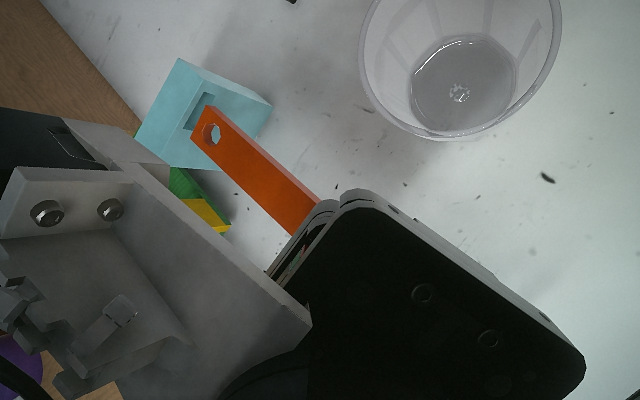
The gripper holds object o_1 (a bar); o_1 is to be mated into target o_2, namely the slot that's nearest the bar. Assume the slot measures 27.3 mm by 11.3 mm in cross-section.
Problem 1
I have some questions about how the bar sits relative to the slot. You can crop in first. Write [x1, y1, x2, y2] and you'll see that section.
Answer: [100, 50, 310, 260]
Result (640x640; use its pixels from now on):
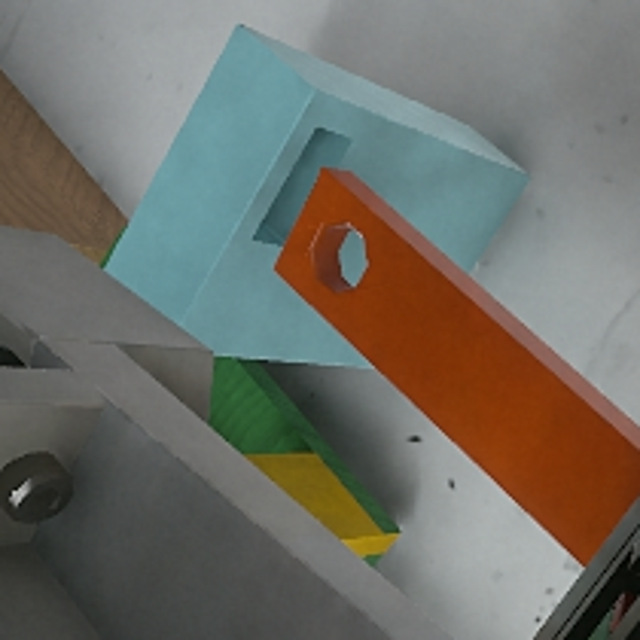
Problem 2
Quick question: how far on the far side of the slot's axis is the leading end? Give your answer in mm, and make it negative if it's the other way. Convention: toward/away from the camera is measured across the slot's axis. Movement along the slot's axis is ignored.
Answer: -6
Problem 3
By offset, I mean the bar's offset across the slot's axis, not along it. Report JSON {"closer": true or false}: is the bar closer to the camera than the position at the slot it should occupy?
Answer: {"closer": true}
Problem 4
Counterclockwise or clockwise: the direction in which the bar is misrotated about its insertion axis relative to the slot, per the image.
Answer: counterclockwise
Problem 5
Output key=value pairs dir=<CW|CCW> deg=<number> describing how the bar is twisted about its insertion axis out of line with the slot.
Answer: dir=CCW deg=6
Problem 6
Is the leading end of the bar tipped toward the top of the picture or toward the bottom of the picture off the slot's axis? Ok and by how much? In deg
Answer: 0°
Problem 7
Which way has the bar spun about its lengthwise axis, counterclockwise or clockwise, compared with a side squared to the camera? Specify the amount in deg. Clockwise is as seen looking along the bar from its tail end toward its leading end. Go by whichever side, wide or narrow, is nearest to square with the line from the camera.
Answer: counterclockwise, 26°
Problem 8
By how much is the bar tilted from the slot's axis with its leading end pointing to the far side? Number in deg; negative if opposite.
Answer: +1
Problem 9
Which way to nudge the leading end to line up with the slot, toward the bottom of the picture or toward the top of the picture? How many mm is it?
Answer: up, 3 mm
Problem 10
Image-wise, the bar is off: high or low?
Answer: Low
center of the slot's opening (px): [302, 189]
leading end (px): [311, 220]
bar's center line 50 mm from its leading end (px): [478, 374]
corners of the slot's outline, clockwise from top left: [316, 125], [353, 139], [289, 248], [250, 239]
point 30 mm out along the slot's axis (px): [397, 274]
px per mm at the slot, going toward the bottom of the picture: 4.9
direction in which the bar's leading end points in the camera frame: [-0.71, -0.63, 0.30]
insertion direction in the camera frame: [-0.72, -0.63, 0.29]
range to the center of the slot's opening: 25.3 cm
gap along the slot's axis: 11 mm
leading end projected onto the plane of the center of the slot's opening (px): [277, 189]
